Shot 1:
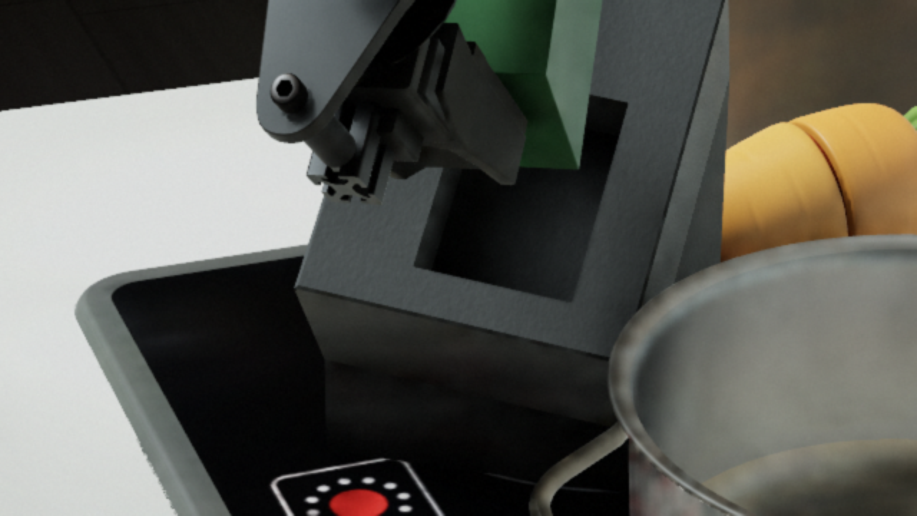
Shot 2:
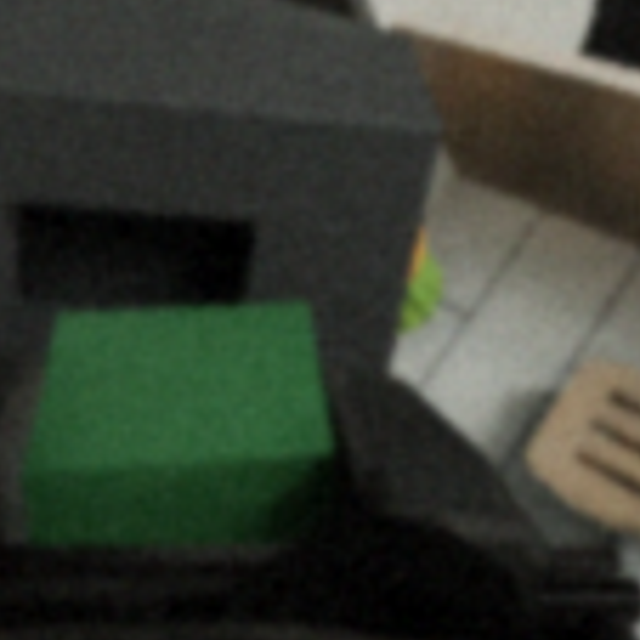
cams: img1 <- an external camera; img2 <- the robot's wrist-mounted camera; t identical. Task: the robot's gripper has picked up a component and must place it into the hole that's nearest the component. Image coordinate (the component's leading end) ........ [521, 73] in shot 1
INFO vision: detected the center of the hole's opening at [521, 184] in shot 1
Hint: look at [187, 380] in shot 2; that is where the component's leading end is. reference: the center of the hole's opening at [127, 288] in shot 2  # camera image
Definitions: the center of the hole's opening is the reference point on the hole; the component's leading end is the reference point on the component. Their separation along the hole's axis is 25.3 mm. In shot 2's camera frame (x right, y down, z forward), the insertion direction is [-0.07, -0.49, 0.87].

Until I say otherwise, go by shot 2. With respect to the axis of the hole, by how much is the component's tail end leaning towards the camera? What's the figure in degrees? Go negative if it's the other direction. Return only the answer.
5

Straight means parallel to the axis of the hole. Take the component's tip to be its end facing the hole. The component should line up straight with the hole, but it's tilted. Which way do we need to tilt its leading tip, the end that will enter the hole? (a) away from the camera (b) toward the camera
b

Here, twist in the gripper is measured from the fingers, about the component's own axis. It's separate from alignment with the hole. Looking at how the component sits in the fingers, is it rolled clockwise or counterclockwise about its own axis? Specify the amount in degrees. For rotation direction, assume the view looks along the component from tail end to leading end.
counterclockwise, 5°

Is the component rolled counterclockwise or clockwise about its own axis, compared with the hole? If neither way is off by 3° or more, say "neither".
counterclockwise
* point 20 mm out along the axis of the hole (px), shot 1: [513, 140]
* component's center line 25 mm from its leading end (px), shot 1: [497, 8]
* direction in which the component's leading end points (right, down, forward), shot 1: [0.19, 0.39, 0.90]
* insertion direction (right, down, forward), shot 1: [0.10, 0.37, 0.92]
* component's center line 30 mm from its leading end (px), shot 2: [185, 510]
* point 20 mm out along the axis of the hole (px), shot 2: [118, 359]
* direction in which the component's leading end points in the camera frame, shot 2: [-0.08, -0.41, 0.91]
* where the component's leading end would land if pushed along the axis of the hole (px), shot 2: [190, 288]
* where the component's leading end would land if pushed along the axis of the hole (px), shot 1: [531, 131]
